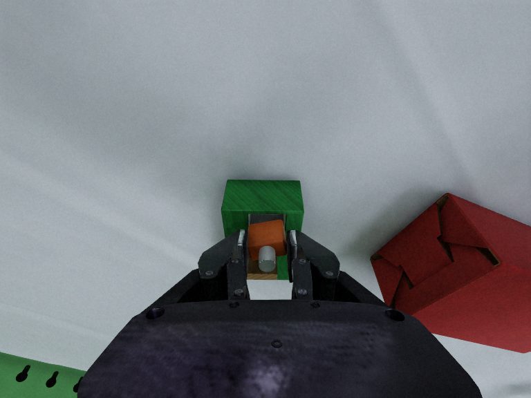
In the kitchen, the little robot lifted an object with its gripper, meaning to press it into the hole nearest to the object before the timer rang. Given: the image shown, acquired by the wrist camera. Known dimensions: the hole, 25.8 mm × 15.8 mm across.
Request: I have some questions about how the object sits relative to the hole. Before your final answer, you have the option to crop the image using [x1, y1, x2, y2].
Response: [210, 200, 320, 310]
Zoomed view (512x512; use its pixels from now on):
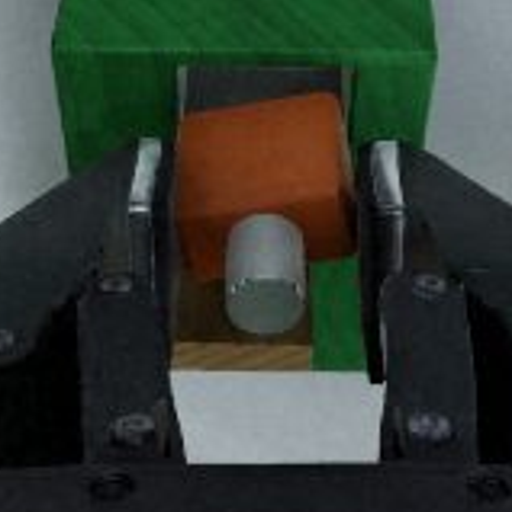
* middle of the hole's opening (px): (264,107)
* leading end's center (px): (264,133)
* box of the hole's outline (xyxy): [174, 67, 355, 144]
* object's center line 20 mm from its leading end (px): (264,221)
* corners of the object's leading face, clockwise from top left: (179,111), (332,84), (347,154), (199,178)
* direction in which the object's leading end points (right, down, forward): [0.00, -0.50, 0.87]
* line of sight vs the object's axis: 37°
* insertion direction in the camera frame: [0.01, -0.67, 0.75]
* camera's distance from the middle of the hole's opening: 18.2 cm
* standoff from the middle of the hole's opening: 4.5 mm
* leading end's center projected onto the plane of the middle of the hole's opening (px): (264,110)
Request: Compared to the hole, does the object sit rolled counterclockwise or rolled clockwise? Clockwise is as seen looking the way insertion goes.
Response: counterclockwise
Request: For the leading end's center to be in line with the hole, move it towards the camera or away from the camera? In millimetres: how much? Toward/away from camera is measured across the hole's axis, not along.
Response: 0.7 mm towards
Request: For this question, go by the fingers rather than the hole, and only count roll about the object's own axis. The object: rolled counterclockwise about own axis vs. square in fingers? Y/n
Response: yes
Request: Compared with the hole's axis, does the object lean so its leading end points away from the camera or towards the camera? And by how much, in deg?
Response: 12° away
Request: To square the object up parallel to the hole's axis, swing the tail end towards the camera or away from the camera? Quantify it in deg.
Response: 12° away
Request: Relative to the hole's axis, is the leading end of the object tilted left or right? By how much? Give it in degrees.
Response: 1° left
